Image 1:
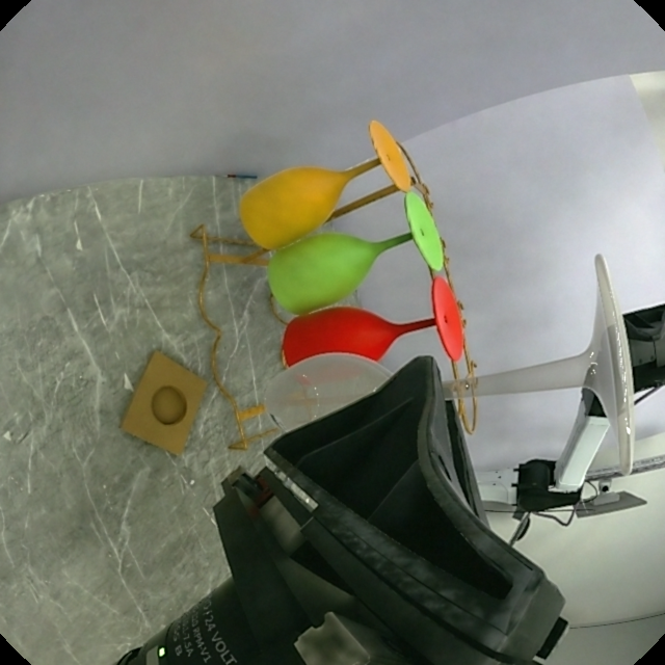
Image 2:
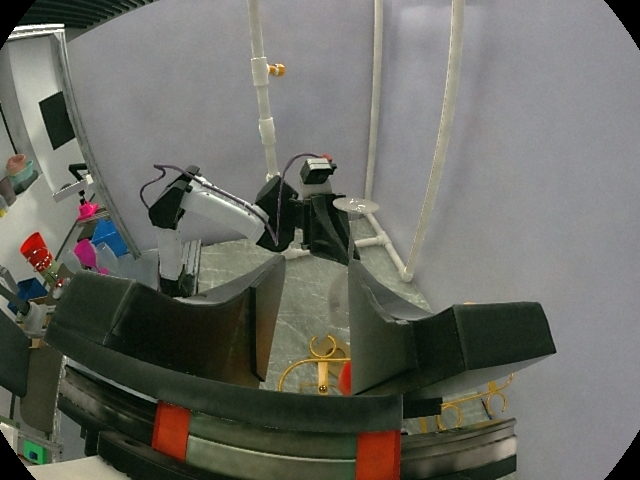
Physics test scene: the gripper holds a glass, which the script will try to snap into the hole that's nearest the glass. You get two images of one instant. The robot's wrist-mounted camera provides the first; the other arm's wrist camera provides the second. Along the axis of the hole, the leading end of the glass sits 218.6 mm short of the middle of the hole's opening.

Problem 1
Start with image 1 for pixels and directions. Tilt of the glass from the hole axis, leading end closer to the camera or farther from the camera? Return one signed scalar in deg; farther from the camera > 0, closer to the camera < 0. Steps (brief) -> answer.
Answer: Leading end at (292, 401)
50 mm back along its center line: (326, 399)
If it were straight, that would be at (343, 397)
The difference has a component of 14.1 px closer to the camera
At about 0.93 px/mm, that's 14.1 / 0.93 = 15.2 mm
Its back end leans asin(15.2 / 50) = 18° that way, so its leading end points farther from the camera
Answer: 18

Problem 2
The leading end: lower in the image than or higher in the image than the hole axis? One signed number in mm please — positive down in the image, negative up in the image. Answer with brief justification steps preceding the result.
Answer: Leading end at (292, 401), hole at (169, 405)
Gap along the axis ≈ 218.6 mm
Pushed straight in, it lands at (179, 404)
Its miss has a component of 0.7 px up in the image
Scale that way ≈ 0.76 px/mm
Offset = 0.7 / 0.76 = 0.9 mm
Answer: -0.9

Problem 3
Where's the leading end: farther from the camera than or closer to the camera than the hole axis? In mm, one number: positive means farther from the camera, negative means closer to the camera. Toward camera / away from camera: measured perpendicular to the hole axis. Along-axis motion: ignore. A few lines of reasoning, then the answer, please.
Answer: Image 1: leading end at (292, 401), hole at (169, 405)
Image 2: leading end at (340, 320), hole at (335, 356)
Let g be the gap along the axis, d the offset away from image 1's camera, and s the offset downward in image 1
s ≈ -0.9 mm
In image 1 it looks 93.8 mm out along the axis: 0.37 g + 0.93 d = 93.8
In image 2 it looks 67.7 mm out along the axis: 0.37 g - 0.93 d + 0.05 s = 67.7
Solving: g = 218.3 mm, d = 14.0 mm
Answer: 14.0
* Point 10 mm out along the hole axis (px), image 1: (172, 405)
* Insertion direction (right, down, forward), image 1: [-0.78, 0.19, 0.59]
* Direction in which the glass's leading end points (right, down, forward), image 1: [-0.56, 0.22, 0.80]
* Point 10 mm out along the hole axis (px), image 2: (335, 355)
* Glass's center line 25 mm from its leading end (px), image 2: (342, 309)
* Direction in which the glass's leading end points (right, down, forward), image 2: [-0.07, 0.90, 0.42]
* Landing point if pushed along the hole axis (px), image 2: (334, 361)
